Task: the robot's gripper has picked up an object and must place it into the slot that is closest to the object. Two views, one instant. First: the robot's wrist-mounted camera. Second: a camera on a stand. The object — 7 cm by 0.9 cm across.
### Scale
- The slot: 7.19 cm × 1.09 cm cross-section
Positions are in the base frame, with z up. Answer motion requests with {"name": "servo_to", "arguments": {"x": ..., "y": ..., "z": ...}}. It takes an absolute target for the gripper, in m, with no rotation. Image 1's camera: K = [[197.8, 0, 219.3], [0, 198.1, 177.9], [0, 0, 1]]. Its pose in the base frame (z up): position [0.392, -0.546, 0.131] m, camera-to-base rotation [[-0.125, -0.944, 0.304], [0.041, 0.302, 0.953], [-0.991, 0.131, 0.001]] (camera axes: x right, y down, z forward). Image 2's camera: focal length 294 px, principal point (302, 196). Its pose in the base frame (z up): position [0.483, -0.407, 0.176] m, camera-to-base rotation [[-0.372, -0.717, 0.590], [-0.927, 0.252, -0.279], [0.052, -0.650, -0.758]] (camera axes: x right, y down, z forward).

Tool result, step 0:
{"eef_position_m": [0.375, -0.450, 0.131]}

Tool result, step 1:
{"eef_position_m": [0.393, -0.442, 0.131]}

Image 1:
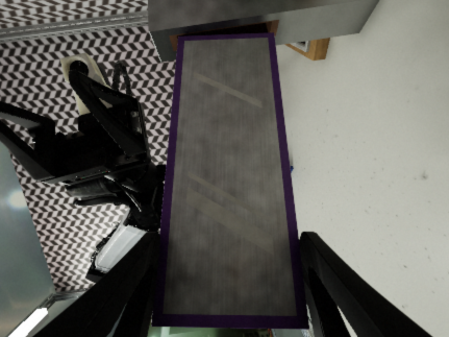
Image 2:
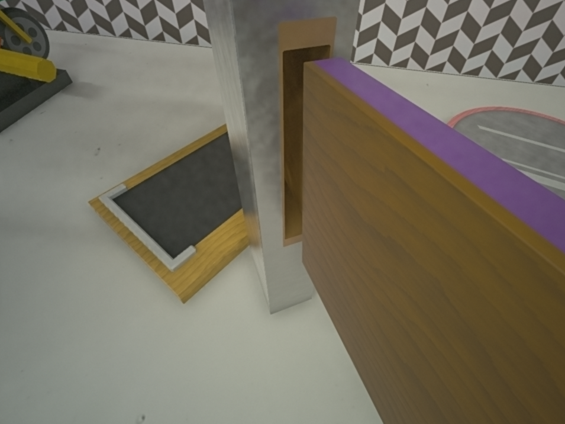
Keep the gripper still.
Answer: {"name": "servo_to", "arguments": {"x": 0.393, "y": -0.442, "z": 0.131}}
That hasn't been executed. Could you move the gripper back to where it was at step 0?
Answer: {"name": "servo_to", "arguments": {"x": 0.375, "y": -0.450, "z": 0.131}}
